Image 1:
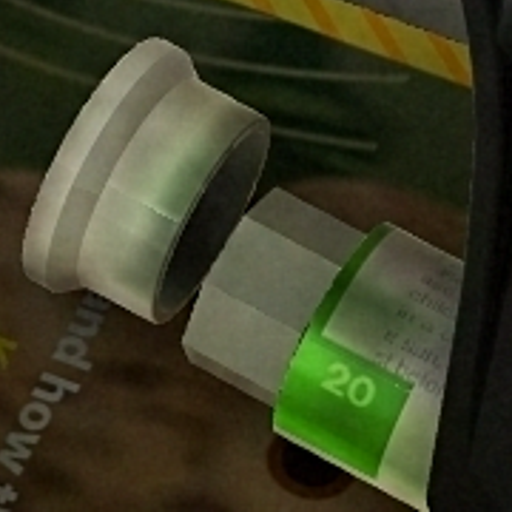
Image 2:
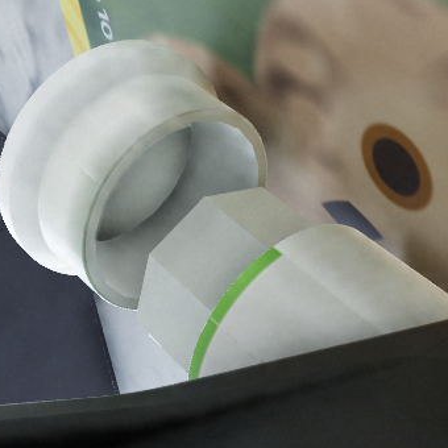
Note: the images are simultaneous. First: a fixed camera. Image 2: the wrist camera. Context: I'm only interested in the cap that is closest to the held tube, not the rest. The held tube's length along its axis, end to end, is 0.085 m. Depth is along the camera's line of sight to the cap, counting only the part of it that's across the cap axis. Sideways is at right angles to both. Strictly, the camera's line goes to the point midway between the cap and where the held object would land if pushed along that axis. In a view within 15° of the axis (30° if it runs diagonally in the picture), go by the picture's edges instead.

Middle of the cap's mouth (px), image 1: (213, 221)
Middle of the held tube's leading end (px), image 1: (232, 274)
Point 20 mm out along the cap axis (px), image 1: (354, 296)
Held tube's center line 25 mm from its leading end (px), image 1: (411, 370)
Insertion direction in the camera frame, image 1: [-0.88, -0.46, 0.16]
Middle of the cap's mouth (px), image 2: (181, 212)
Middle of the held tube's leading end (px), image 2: (214, 269)
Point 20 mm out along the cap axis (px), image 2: (286, 296)
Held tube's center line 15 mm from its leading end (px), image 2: (293, 337)
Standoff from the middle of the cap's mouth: 6 mm
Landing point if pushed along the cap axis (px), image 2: (186, 245)
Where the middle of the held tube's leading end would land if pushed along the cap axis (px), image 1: (189, 251)
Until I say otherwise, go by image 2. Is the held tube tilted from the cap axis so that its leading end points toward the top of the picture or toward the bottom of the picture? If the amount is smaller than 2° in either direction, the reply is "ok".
ok
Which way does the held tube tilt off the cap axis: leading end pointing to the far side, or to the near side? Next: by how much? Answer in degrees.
0°
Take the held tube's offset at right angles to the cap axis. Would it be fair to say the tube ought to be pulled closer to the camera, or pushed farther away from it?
pulled
